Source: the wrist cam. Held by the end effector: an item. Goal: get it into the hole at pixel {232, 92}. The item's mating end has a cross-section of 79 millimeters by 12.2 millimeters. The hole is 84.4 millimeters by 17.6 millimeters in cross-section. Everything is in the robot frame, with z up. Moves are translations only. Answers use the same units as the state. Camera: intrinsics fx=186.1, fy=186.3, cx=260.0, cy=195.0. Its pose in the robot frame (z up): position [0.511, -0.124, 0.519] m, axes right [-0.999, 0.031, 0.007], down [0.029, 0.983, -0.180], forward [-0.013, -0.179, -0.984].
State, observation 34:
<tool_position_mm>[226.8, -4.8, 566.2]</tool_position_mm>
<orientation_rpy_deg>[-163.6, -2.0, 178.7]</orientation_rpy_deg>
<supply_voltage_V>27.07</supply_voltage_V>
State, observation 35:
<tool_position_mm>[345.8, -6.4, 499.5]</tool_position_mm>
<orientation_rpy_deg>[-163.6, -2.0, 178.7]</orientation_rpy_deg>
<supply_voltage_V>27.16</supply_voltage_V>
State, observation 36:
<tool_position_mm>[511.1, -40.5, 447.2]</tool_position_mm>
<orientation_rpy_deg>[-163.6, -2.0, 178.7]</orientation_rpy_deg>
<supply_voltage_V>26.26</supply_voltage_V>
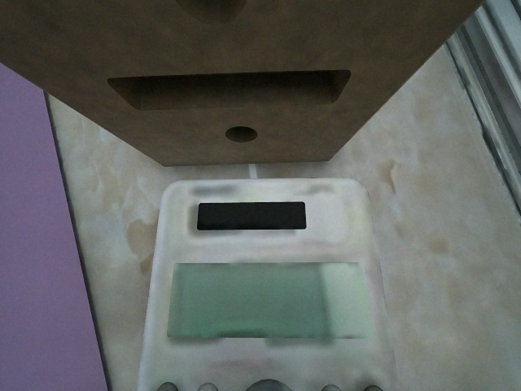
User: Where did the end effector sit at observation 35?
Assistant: [345.8, -6.4, 499.5]

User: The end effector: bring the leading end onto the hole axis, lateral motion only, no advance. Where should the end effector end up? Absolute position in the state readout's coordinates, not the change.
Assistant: [522.2, -40.5, 458.9]

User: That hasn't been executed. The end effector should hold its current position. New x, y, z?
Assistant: [511.1, -40.5, 447.2]
